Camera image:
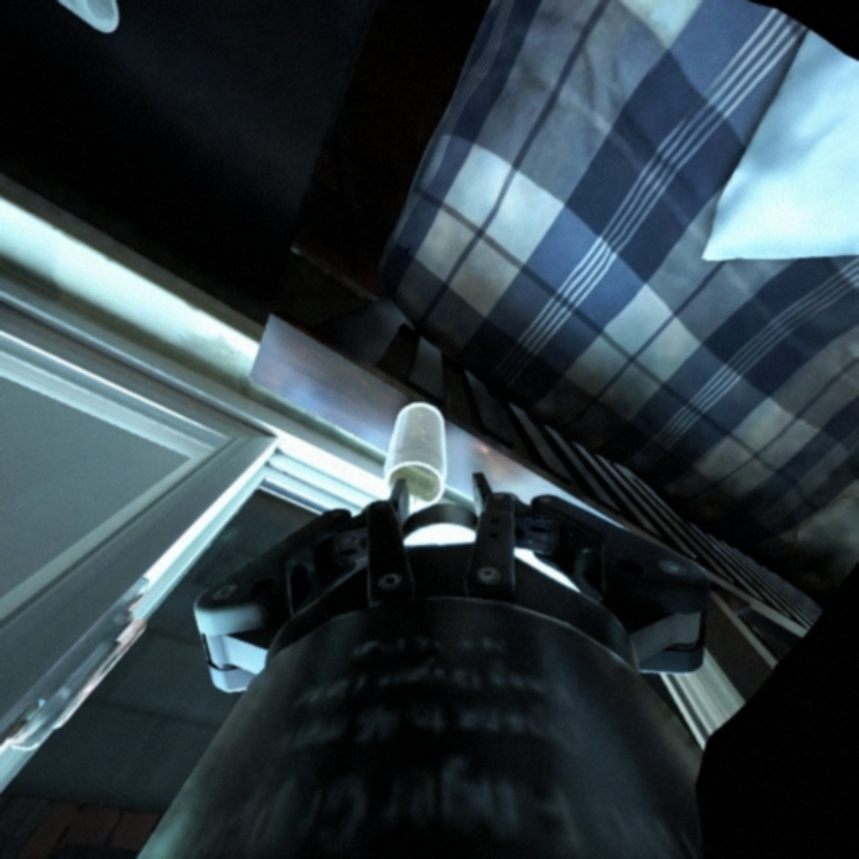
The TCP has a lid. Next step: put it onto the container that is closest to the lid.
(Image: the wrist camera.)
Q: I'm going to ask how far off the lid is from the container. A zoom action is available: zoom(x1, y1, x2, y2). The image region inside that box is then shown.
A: zoom(360, 400, 550, 590)
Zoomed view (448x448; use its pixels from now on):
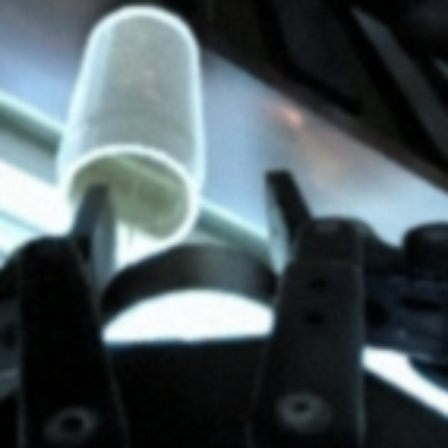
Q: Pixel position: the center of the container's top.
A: (128, 202)
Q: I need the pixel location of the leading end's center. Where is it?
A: (195, 318)
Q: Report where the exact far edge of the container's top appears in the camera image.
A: (128, 255)
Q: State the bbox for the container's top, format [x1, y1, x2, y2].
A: [57, 145, 198, 254]
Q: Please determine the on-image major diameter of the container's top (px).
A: 143
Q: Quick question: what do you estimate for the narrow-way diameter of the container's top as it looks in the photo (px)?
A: 109
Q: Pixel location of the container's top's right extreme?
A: (199, 204)
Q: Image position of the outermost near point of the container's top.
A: (128, 144)
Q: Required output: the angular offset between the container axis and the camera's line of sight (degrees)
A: 41
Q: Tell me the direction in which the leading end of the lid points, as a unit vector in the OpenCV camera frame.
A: [0.01, -0.44, 0.90]
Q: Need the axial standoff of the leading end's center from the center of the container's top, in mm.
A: 34.9
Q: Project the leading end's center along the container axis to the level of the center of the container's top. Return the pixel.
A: (192, 212)
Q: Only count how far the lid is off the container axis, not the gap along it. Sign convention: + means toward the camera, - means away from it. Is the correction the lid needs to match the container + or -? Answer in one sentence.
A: The correction is +.
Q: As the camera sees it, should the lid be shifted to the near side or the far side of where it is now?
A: the near side
